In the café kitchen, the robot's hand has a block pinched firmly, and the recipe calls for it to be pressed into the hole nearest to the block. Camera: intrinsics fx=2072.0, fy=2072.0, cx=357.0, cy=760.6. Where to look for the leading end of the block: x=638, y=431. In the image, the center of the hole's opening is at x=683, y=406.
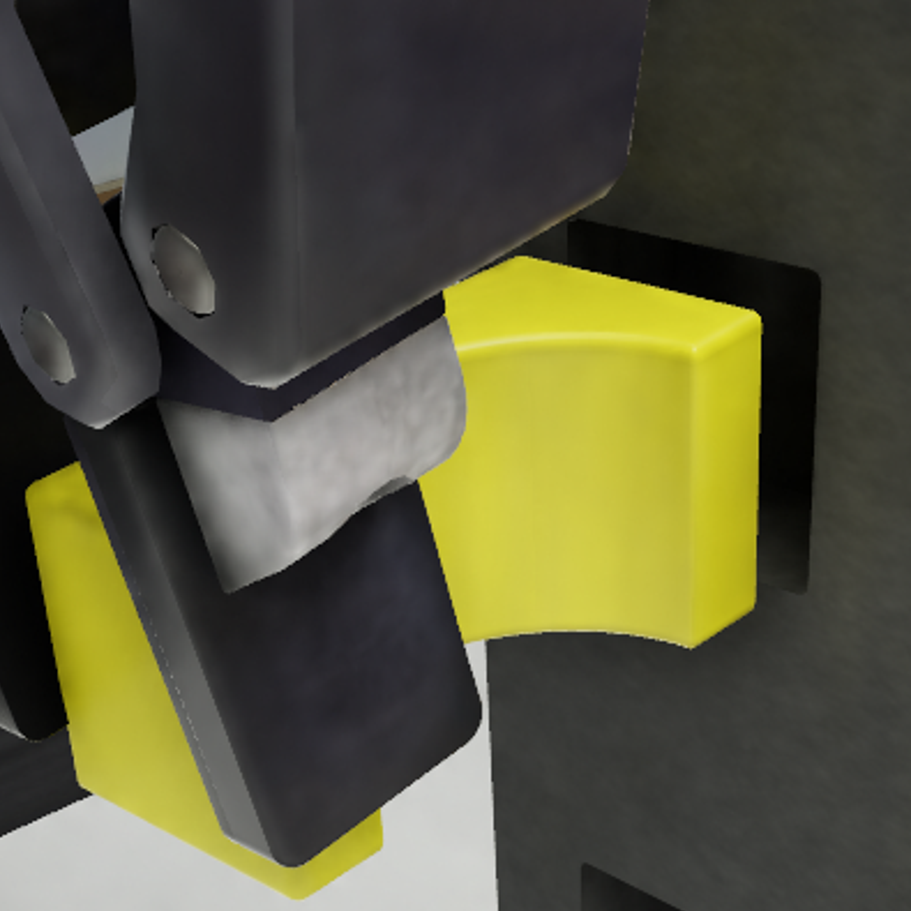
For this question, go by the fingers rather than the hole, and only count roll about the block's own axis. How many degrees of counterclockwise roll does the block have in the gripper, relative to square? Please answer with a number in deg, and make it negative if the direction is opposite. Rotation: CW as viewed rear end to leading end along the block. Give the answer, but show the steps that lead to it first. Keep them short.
Across its leading end, its midline runs from x=636, y=276 to x=639, y=574
Square in the fingers, that would run from x=618, y=272 to x=656, y=579
So it's rolled about 8° clockwise
=> -8

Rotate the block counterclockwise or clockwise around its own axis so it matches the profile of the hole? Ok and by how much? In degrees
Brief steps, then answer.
Across its leading end, its midline runs from x=636, y=276 to x=639, y=574
Matched to the hole, that would run from x=633, y=275 to x=643, y=575
So it's rolled about 1° clockwise
=> counterclockwise, 1°

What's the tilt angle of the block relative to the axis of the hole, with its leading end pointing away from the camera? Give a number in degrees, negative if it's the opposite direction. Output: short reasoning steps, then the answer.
Leading end at x=638, y=431
50 mm back along its center line: x=253, y=646
If it were straight, that would be at x=228, y=614
The difference has a component of 8.1 px towards the camera
At about 6.15 px/mm, that's 8.1 / 6.15 = 1.3 mm
Its rear end leans asin(1.3 / 50) = 1° that way, so its leading end points away from the camera
=> +1

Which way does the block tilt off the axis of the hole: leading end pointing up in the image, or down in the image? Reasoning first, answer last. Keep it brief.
Leading end at x=638, y=431
50 mm back along its center line: x=253, y=646
If it were straight, that would be at x=228, y=614
The difference has a component of 39.0 px down in the image
At about 12.08 px/mm, that's 39.0 / 12.08 = 3.2 mm
Its rear end leans asin(3.2 / 50) = 4° that way, so its leading end points up in the image
=> up

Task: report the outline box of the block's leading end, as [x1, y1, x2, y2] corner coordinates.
[516, 244, 768, 619]

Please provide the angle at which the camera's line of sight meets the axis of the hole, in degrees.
46°

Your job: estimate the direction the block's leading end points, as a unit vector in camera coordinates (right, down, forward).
[0.71, -0.44, 0.55]

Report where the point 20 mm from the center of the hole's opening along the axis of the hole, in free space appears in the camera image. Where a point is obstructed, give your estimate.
x=538, y=471

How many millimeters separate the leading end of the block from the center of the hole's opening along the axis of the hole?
6.6 mm

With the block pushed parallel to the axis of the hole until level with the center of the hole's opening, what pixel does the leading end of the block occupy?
x=684, y=411
